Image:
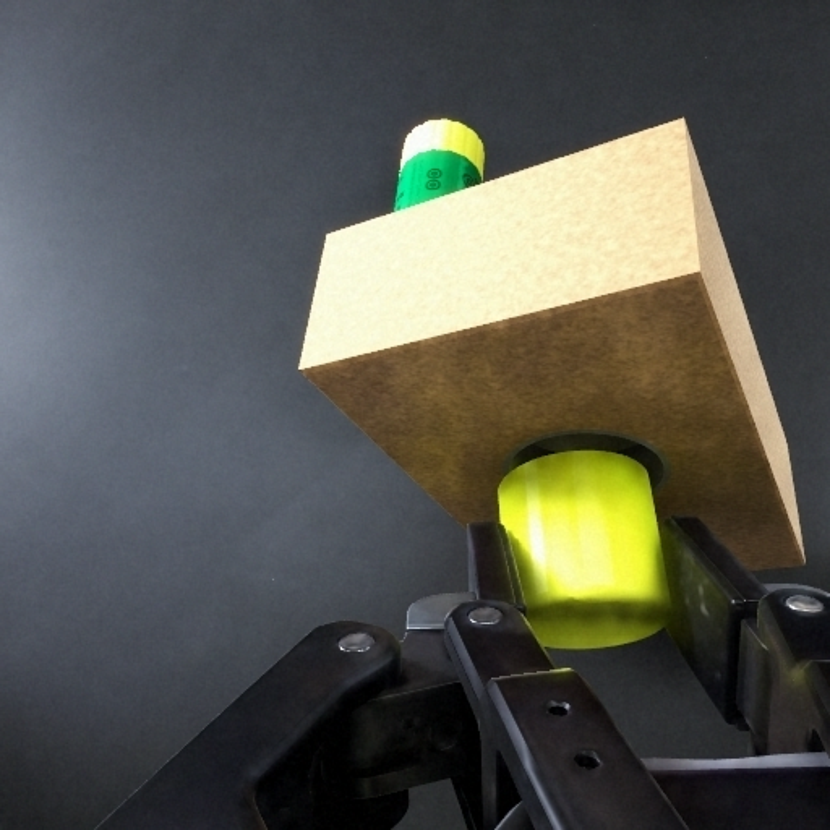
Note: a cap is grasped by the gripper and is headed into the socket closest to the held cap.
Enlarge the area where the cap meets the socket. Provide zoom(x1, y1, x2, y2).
zoom(400, 360, 710, 670)
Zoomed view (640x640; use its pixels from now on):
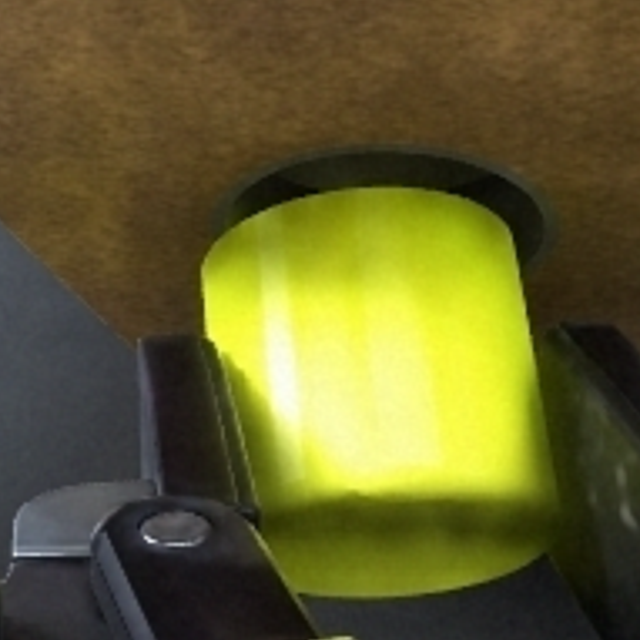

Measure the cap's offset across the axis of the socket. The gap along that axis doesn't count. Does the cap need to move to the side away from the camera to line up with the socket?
Yes

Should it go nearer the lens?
No

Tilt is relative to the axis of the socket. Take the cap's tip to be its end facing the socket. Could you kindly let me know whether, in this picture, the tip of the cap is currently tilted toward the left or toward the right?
The tip is tilted toward the left.

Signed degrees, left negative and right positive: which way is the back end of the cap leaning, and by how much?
+6.6°

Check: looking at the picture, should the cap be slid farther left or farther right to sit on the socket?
Farther right

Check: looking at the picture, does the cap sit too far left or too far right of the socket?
Too far left

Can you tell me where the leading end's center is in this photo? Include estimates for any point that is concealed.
(355, 262)

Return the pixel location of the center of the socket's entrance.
(382, 232)

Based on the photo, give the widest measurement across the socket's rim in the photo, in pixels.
319 px

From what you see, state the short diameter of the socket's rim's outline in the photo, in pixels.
150 px

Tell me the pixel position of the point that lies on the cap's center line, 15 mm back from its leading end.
(374, 403)

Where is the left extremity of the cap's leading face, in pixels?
(202, 276)

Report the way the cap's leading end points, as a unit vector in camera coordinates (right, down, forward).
[-0.02, -0.84, 0.54]

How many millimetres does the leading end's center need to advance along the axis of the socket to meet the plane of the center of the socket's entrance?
4 mm

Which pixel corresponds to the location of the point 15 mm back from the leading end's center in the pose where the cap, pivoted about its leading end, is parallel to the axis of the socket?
(355, 402)

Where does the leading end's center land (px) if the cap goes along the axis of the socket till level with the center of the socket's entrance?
(355, 224)
